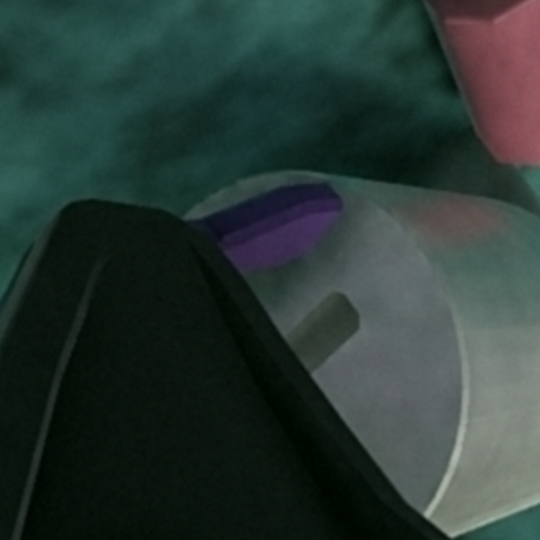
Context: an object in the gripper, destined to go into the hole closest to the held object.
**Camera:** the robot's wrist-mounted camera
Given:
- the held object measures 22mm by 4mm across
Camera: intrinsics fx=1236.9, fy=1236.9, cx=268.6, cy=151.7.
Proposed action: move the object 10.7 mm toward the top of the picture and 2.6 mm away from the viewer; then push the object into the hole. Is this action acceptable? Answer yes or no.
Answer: No. That move goes the wrong way. Swing the object's tail end 5.9° toward the top of the picture, pivoting on its leading end. Twist it 5.4° clockwise, as seen from its tail end. Move the object 10.7 mm toward the bottom of the picture and 2.6 mm away from the viewer. Then guide it straight in.
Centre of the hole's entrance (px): (278, 373)
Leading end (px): (276, 268)
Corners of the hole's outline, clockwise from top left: (197, 420), (338, 285), (365, 323), (220, 458)
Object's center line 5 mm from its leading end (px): (248, 273)
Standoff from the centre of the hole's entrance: 3.4 mm
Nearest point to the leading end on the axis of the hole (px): (259, 375)
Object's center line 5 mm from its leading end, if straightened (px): (249, 268)
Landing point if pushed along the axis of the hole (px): (294, 269)
